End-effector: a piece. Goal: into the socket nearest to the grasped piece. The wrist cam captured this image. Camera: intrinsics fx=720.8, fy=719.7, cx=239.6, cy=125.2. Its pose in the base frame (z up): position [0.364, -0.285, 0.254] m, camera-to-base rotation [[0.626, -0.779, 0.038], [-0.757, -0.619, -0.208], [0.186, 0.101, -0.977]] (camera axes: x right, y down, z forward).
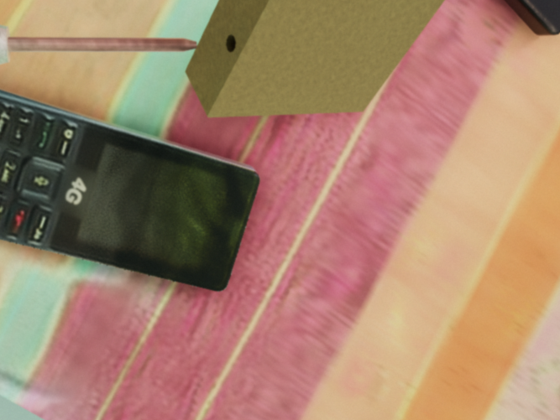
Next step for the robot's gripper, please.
Swing the piece's tail end 22° towards the camera, pivoting on its leading end. Move the piece 0.7 mm up in the image and 7.9 mm towards the camera. Then slide it straight in.
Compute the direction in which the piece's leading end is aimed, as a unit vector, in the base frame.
[0.64, -0.77, -0.01]
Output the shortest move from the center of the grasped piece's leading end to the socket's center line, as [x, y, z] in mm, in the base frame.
[2.4, -2.0, 7.3]
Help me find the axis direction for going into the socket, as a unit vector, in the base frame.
[0.57, -0.72, -0.39]
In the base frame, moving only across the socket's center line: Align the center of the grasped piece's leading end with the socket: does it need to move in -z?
No
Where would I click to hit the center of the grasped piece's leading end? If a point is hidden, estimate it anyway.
(196,44)
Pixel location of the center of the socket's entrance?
(230,43)
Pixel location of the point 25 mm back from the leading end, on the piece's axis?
(107,44)
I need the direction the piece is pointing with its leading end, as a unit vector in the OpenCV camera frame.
[0.98, -0.02, 0.19]
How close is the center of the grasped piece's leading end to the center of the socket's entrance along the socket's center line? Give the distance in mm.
6.6 mm
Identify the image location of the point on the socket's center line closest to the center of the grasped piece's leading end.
(210,42)
